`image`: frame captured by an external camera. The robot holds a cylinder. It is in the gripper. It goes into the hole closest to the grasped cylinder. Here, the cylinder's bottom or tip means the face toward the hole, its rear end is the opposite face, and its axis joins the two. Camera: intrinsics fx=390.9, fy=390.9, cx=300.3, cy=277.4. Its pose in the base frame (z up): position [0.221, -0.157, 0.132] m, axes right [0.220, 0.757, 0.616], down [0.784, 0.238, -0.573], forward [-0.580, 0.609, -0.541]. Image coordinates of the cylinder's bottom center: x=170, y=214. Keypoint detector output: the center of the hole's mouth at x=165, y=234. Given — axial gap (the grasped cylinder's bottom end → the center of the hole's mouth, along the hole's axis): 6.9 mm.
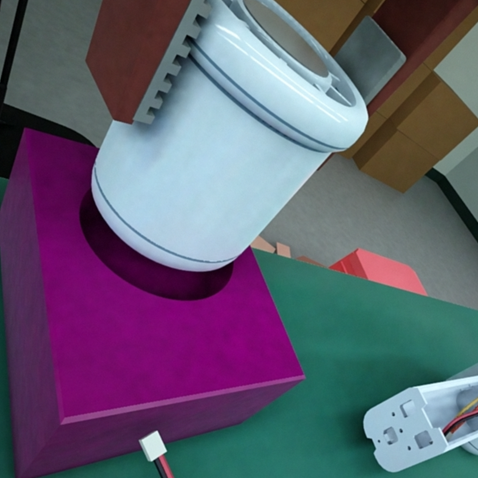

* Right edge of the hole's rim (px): x=232, y=275
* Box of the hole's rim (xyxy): [79, 175, 233, 300]
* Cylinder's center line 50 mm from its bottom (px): x=256, y=85
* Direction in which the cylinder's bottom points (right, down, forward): [-0.62, 0.57, 0.54]
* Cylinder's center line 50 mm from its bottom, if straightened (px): x=255, y=84
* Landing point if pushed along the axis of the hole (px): x=161, y=227
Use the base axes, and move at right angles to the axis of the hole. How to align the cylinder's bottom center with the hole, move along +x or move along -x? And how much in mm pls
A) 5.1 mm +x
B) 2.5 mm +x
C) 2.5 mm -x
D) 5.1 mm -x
B
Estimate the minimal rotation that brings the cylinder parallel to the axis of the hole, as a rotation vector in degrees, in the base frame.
[0, 0, 0]
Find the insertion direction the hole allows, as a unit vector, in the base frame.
[0.00, 0.00, -1.00]
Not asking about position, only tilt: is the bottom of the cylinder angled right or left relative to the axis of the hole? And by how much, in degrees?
0°
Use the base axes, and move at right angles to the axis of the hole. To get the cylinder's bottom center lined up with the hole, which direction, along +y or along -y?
+y
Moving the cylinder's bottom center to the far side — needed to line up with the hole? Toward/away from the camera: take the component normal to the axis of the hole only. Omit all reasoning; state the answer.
No
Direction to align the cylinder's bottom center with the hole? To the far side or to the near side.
Near side
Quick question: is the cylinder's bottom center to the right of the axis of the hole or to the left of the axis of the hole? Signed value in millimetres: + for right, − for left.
-2.1
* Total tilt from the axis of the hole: 0°
